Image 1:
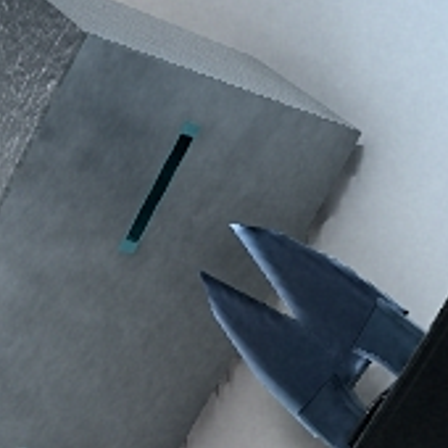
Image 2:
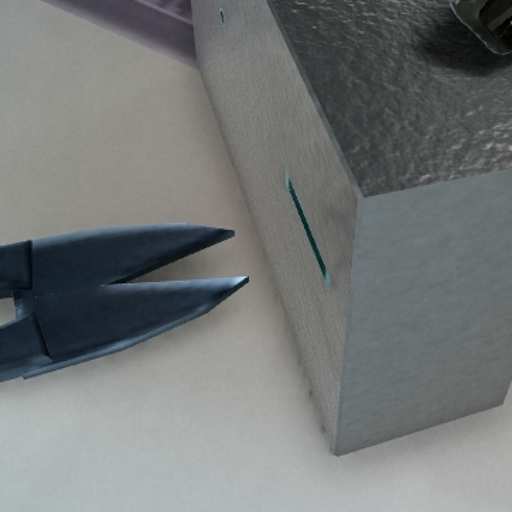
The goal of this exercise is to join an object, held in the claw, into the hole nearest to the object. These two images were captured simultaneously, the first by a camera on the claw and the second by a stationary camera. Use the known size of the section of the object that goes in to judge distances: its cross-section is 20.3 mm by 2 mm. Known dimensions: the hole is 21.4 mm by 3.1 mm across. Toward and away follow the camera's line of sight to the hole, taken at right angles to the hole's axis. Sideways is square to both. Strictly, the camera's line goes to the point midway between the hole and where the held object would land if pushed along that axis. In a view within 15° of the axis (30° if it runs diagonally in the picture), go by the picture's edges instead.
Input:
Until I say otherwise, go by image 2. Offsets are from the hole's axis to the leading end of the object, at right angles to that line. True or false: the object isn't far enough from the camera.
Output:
False
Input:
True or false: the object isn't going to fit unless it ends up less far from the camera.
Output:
True
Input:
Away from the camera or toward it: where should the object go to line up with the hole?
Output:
Toward it
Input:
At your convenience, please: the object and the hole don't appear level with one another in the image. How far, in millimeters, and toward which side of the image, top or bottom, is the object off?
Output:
Toward the bottom, 2.4 mm
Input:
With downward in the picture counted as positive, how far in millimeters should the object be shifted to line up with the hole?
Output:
-2.4 mm
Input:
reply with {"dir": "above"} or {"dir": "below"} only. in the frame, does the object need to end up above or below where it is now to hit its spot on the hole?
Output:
{"dir": "above"}
